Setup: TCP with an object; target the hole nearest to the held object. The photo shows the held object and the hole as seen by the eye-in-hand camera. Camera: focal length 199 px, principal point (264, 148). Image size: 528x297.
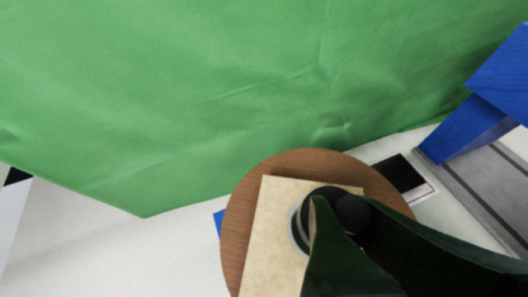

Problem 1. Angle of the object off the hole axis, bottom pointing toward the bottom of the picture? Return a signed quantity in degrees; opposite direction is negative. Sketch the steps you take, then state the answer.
Bottom at (326, 221)
30 mm back along its center line: (343, 215)
If it were straight, that would be at (336, 209)
The difference has a component of 6.6 px toward the bottom of the picture
At about 1.85 px/mm, that's 6.6 / 1.85 = 3.6 mm
Its back end leans asin(3.6 / 30) = 7° that way, so its bottom points toward the top of the picture
Final answer: -7

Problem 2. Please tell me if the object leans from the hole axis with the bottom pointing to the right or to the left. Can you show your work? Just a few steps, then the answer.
Bottom at (326, 221)
30 mm back along its center line: (343, 215)
If it were straight, that would be at (336, 209)
The difference has a component of 5.4 px to the right
At about 1.83 px/mm, that's 5.4 / 1.83 = 3.0 mm
Its back end leans asin(3.0 / 30) = 6° that way, so its bottom points to the left
Final answer: Left

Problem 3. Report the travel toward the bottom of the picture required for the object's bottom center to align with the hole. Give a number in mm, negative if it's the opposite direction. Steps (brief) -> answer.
Bottom at (326, 221), hole at (321, 226)
Gap along the axis ≈ 6.6 mm
Pushed straight in, it lands at (324, 223)
Its miss has a component of 2.9 px toward the top of the picture
Scale that way ≈ 1.48 px/mm
Offset = 2.9 / 1.48 = 2.0 mm
Final answer: 2.0

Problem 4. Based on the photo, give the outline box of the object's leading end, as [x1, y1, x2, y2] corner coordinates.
[296, 191, 357, 255]

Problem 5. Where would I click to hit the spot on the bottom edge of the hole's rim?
(326, 261)

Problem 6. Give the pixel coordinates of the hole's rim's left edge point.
(290, 227)

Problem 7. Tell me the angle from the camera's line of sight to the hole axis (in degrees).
15

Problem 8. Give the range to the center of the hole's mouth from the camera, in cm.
15.8 cm

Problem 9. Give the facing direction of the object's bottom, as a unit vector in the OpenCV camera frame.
[-0.02, 0.44, 0.90]
